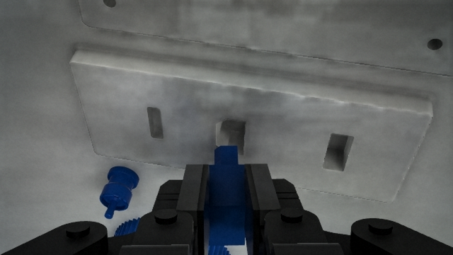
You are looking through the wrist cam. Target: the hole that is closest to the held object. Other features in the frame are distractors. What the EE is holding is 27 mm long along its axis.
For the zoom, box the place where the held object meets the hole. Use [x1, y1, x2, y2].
[120, 80, 290, 250]
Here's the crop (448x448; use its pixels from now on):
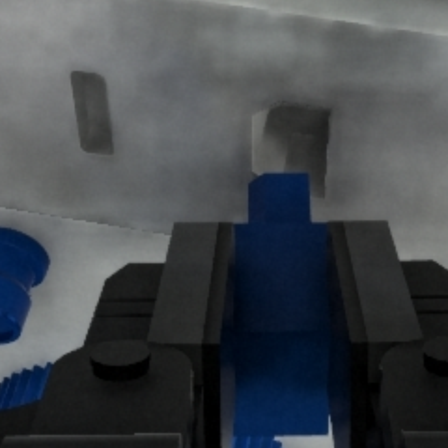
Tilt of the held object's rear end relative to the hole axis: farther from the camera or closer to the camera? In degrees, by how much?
Closer, 7°
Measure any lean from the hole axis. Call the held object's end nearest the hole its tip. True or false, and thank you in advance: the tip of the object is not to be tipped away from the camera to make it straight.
True
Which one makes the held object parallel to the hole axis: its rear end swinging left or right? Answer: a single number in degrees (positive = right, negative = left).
-11
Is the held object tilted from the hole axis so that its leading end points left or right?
Left
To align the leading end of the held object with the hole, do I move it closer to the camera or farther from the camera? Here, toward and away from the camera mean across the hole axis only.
Closer
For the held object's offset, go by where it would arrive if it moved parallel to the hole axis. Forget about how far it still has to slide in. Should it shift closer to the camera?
Yes
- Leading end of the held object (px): (277, 216)
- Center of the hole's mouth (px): (290, 150)
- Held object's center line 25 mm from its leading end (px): (281, 374)
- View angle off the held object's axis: 48°
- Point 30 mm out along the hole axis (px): (244, 340)
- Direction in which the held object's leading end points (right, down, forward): [-0.02, -0.70, 0.72]
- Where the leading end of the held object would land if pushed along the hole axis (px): (289, 167)
